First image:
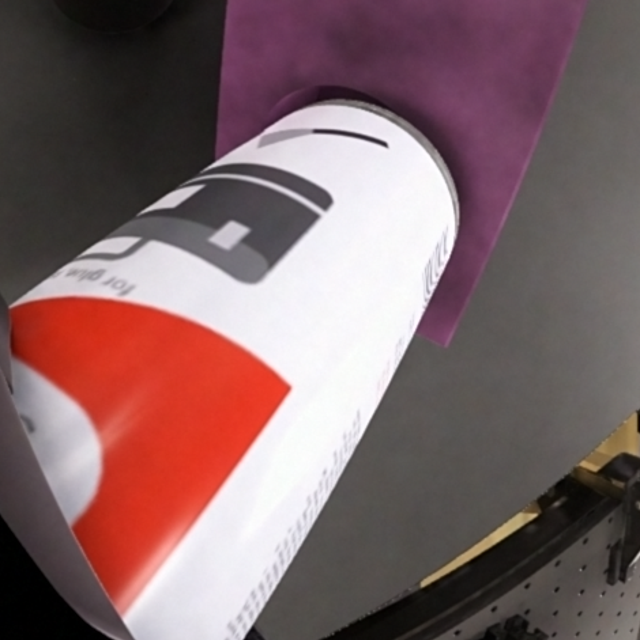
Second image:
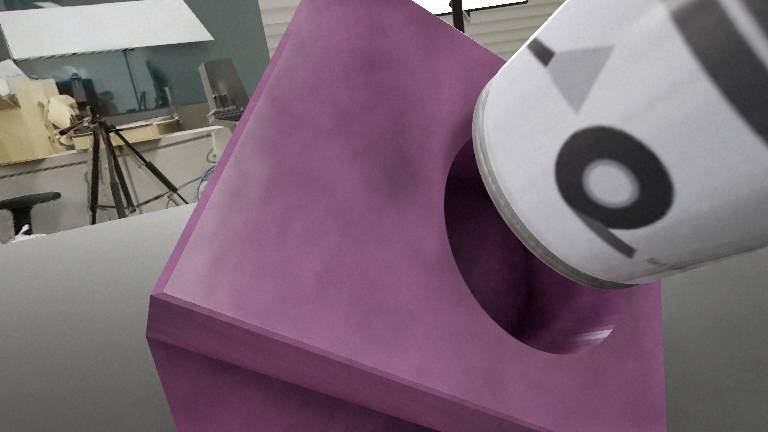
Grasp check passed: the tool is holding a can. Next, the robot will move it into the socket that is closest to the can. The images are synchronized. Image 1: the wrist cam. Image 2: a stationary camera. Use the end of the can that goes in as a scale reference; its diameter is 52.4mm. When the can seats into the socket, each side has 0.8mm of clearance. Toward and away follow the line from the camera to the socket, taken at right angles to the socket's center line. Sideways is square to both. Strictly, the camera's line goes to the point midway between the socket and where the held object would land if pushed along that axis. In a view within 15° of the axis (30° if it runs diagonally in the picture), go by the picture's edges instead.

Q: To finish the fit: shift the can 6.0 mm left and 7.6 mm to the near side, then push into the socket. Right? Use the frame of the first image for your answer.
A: No. That move goes the wrong way. Swing the can's rear end 4° to the far side, pivoting on its leading end. Shift the can 6.0 mm left and 7.6 mm to the far side. Then slide it straight in.
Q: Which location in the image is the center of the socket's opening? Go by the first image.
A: [340, 182]
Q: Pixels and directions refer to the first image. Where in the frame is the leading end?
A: [353, 203]
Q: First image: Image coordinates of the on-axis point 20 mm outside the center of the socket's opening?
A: [303, 218]
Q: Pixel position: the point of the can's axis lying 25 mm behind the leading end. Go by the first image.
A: [307, 256]
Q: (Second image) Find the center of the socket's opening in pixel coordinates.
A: [544, 231]
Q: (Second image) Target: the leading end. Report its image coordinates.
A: [573, 170]
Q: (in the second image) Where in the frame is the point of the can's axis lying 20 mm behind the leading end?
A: [659, 118]
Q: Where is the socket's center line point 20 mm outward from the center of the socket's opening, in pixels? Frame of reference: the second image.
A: [620, 199]
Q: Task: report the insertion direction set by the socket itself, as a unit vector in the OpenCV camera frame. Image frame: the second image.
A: [-0.44, 0.33, 0.83]
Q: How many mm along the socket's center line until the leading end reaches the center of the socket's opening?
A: 12.0 mm
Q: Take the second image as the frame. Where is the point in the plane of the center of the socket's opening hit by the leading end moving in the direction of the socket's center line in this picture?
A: [533, 191]
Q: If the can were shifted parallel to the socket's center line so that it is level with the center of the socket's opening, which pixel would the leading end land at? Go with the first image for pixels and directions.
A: [372, 182]
